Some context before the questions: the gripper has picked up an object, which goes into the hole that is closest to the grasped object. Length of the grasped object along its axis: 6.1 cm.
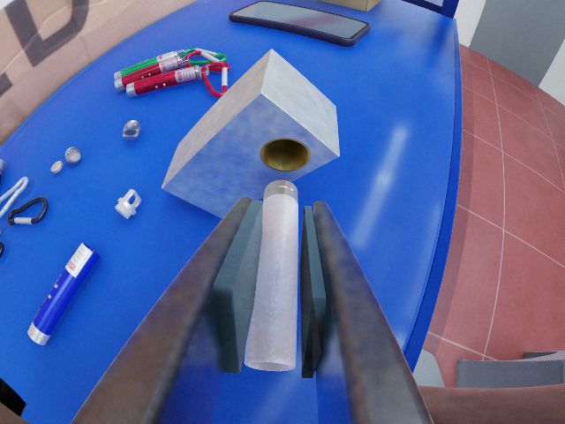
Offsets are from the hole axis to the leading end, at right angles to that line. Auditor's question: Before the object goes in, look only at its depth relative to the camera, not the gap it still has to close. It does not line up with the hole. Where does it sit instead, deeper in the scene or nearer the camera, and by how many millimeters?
Deeper in the scene, 10.3 mm
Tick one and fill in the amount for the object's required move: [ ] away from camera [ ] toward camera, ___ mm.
Toward camera, 10.3 mm
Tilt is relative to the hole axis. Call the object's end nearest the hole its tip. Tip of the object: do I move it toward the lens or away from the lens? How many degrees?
Toward the lens, 12°
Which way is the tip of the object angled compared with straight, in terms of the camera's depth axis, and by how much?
Away from the camera, 12°
